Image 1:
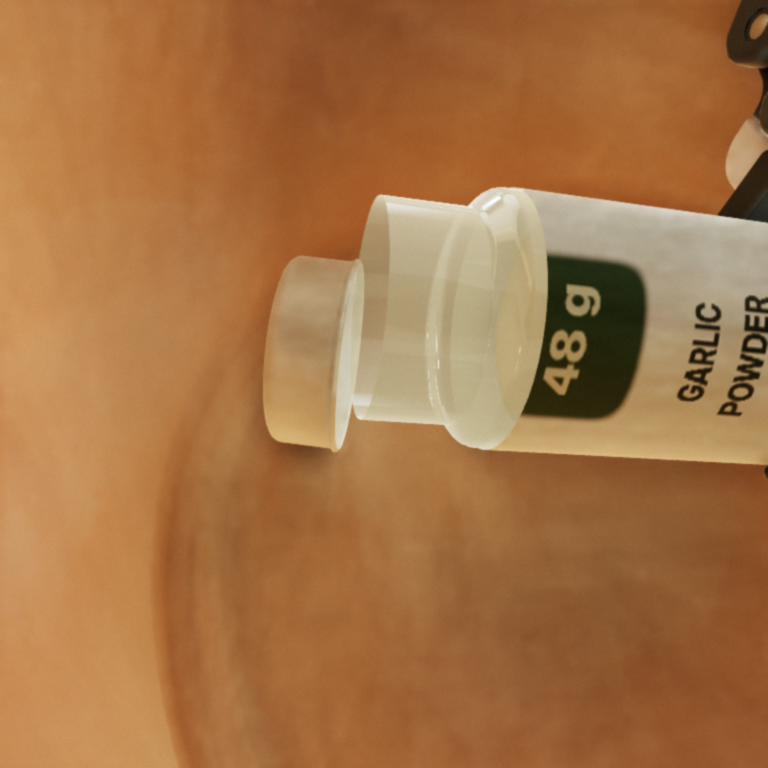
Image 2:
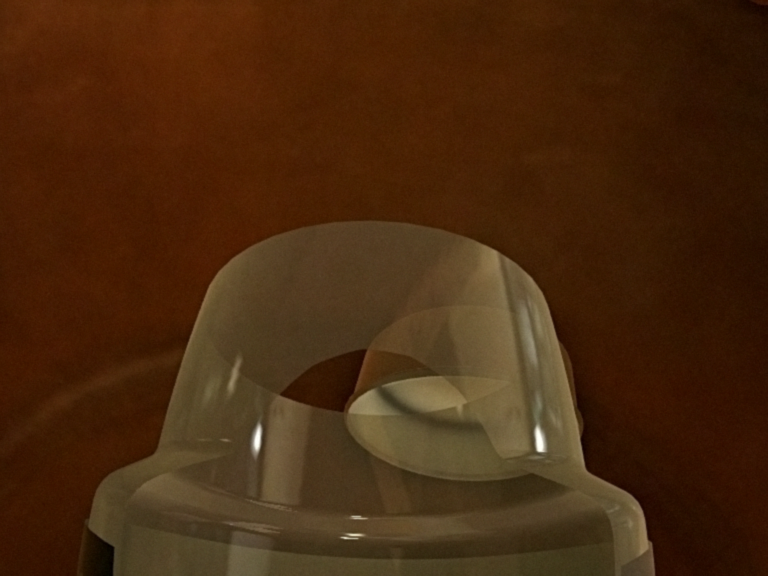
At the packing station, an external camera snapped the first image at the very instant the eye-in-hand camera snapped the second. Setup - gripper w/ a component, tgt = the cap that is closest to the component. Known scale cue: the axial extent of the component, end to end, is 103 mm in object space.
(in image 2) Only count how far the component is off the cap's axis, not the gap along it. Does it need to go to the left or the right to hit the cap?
right
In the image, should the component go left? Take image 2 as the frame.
No
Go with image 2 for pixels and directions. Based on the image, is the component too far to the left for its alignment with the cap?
Yes
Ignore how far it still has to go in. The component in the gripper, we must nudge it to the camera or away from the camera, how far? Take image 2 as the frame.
Away from the camera, 27 mm.
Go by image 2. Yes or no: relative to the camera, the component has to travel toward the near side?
No
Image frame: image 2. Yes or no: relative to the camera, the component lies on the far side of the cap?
No
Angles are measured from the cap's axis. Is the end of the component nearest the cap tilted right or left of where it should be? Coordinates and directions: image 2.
left
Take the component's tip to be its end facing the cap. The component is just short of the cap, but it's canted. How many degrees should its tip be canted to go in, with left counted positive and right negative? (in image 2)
-10°
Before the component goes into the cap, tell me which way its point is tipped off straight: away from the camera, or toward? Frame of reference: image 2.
Toward
